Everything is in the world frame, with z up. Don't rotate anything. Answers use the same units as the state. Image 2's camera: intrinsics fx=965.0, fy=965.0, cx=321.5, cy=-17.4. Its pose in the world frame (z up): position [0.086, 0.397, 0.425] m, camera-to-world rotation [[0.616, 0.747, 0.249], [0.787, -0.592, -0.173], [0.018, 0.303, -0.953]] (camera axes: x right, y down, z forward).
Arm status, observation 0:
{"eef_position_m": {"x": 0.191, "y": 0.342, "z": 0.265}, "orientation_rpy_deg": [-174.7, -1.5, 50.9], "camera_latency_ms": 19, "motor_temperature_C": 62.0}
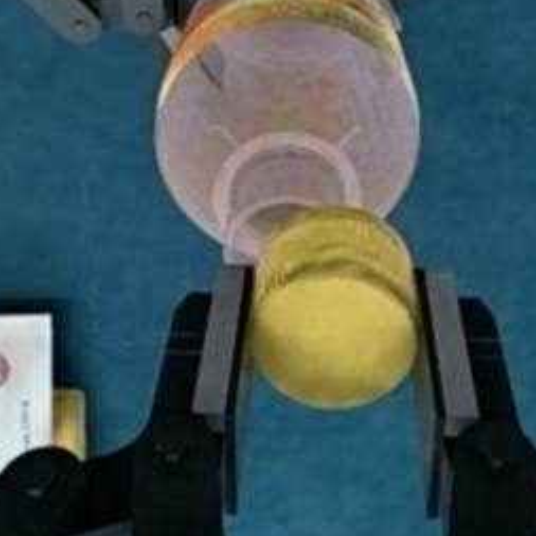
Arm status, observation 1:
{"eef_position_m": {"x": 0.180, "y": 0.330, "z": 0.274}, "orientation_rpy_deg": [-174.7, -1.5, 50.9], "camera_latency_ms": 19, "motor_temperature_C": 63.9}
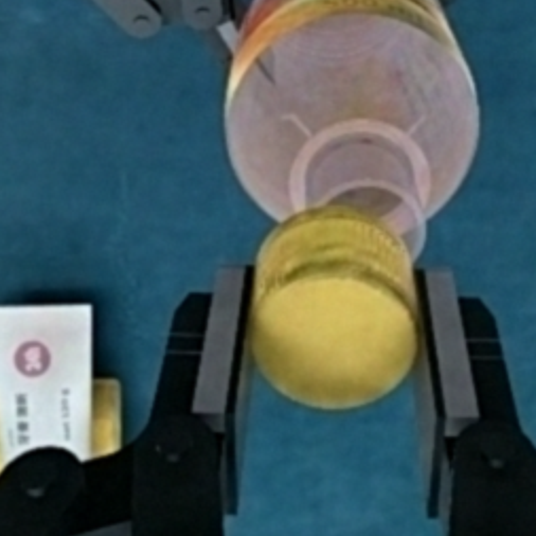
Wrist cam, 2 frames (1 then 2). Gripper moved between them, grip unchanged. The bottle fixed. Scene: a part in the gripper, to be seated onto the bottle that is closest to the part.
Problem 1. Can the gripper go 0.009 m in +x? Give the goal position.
{"x": 0.189, "y": 0.330, "z": 0.274}
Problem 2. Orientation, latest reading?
[-174.7, -1.5, 50.9]
